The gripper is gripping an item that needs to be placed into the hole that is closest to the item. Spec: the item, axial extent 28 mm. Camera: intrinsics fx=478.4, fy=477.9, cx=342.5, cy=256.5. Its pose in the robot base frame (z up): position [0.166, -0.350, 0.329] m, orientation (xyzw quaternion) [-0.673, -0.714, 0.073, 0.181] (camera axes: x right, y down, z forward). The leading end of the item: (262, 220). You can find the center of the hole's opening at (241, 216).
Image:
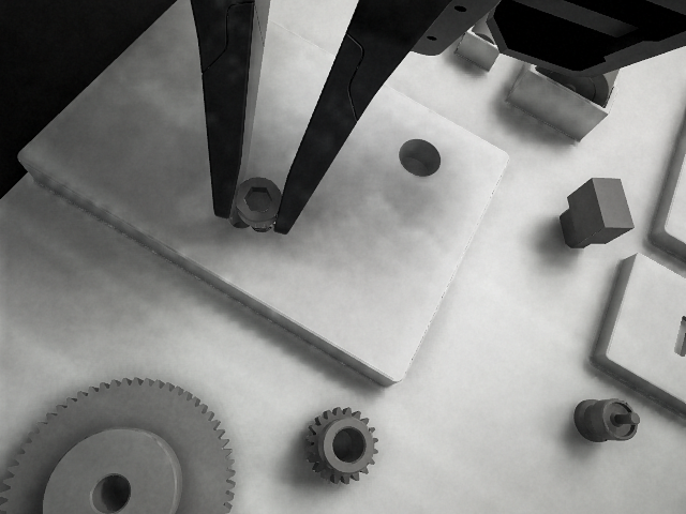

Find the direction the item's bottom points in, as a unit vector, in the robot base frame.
[-0.22, 0.02, -0.97]
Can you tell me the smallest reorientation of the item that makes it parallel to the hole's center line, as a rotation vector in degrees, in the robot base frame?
[-1, -13, 0]
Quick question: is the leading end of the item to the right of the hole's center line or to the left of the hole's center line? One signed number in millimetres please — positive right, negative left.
7
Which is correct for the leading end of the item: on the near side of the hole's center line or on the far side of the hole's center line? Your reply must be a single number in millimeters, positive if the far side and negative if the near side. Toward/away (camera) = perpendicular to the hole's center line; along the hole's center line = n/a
-6
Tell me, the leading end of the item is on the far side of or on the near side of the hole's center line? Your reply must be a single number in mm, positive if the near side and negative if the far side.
6
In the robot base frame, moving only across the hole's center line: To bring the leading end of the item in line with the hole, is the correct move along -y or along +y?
-y
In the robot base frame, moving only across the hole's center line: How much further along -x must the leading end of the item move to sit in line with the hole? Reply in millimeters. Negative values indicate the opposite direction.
5
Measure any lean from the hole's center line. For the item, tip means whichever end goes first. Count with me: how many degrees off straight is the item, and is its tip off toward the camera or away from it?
12.7 degrees, away from the camera.
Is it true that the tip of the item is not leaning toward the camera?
Yes
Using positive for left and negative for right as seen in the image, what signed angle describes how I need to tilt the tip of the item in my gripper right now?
2.8°
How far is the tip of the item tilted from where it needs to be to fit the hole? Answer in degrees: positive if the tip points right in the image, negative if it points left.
+2.8°
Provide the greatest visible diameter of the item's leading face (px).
25 px
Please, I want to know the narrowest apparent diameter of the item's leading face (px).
24 px
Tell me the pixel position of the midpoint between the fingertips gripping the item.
(256, 225)
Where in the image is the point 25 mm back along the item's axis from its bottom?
(258, 202)
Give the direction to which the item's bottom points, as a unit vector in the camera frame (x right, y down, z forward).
[-0.13, 0.13, 0.98]
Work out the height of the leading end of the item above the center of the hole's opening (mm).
9 mm
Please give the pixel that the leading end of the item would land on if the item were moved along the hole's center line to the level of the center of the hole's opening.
(262, 232)
